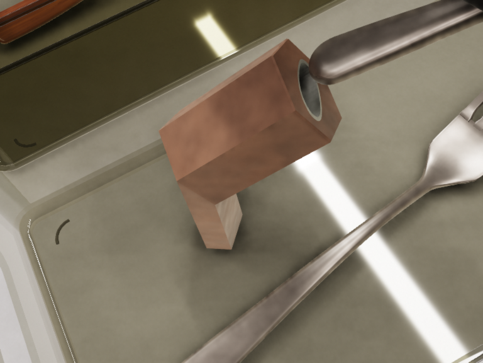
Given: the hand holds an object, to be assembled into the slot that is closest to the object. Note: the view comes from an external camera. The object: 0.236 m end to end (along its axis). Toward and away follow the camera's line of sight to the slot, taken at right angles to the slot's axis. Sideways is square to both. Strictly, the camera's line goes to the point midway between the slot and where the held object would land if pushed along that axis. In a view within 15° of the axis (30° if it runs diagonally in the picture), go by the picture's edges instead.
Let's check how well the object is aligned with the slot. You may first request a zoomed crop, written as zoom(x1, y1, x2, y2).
zoom(220, 0, 460, 240)
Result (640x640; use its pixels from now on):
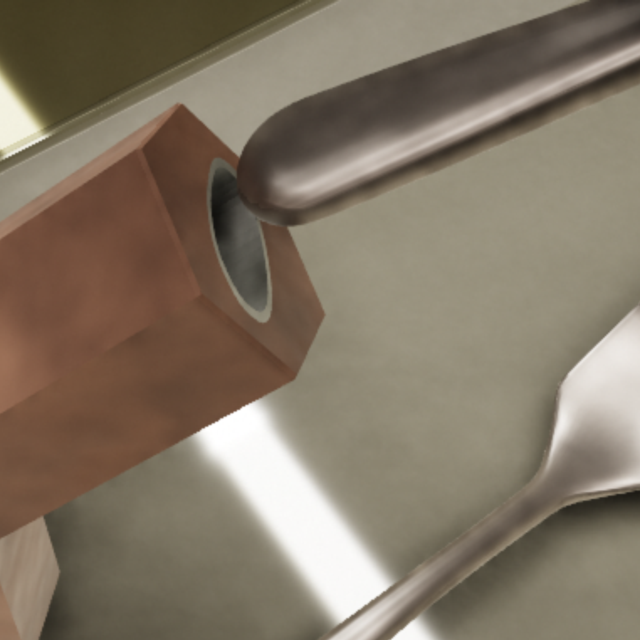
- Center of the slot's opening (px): (238, 236)
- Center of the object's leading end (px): (237, 187)
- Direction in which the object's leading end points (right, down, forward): [-0.86, 0.29, 0.42]
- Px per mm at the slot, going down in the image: 8.7
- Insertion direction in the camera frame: [-0.75, 0.41, 0.51]
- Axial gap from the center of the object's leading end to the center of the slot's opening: 3 mm
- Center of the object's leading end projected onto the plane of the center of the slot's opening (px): (218, 199)
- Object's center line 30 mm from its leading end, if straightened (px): (467, 44)
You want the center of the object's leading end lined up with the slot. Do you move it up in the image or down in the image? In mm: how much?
Down, 5 mm
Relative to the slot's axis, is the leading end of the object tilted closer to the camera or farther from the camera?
Closer
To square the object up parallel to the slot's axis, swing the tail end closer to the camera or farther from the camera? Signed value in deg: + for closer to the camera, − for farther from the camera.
5
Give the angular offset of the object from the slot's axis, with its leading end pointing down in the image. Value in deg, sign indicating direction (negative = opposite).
-10
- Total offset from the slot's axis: 5 mm
